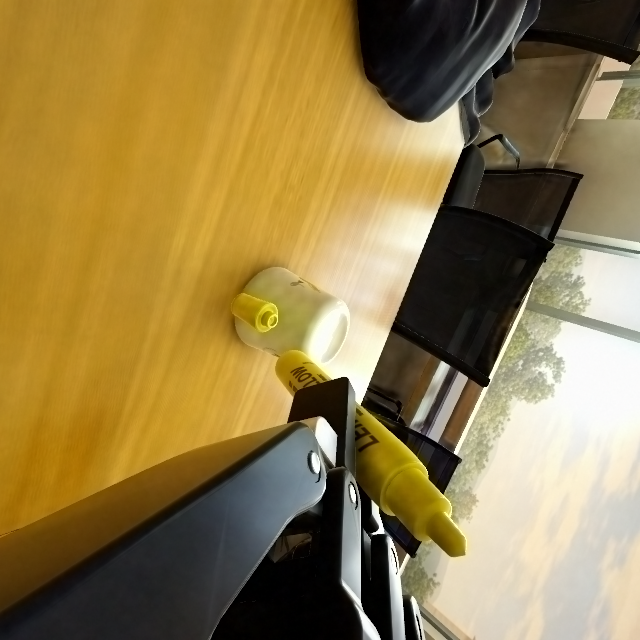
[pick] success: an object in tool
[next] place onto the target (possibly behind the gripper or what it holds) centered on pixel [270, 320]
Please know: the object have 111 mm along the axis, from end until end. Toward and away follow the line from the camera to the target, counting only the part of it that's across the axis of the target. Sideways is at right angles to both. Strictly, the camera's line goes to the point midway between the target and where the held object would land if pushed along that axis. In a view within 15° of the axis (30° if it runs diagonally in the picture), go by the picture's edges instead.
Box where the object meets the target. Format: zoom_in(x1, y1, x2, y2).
zoom_in(200, 240, 370, 410)
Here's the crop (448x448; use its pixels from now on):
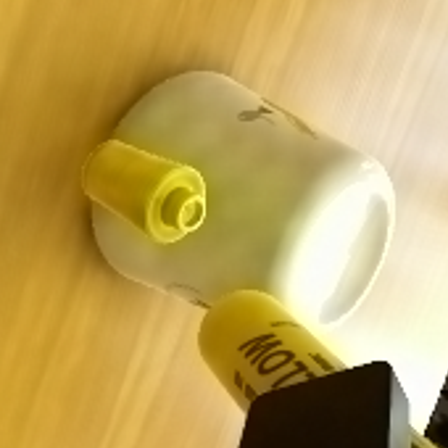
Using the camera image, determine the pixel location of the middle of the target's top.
[186, 211]
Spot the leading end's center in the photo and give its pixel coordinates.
[240, 331]
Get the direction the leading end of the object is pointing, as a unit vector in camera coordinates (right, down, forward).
[-0.40, -0.22, 0.89]
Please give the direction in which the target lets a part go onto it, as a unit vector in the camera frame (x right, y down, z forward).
[-0.77, -0.35, 0.53]
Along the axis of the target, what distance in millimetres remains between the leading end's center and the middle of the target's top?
31.1 mm
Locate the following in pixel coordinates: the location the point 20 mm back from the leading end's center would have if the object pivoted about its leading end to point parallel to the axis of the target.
[319, 378]
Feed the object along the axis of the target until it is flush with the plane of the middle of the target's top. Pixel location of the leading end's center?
[137, 270]
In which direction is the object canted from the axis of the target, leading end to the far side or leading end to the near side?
Far side
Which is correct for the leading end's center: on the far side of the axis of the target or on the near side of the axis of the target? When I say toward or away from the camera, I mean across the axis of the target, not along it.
Near side
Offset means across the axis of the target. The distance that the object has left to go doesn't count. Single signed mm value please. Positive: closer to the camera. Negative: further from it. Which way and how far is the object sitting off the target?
4.3
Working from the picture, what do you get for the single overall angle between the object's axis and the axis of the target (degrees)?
30°
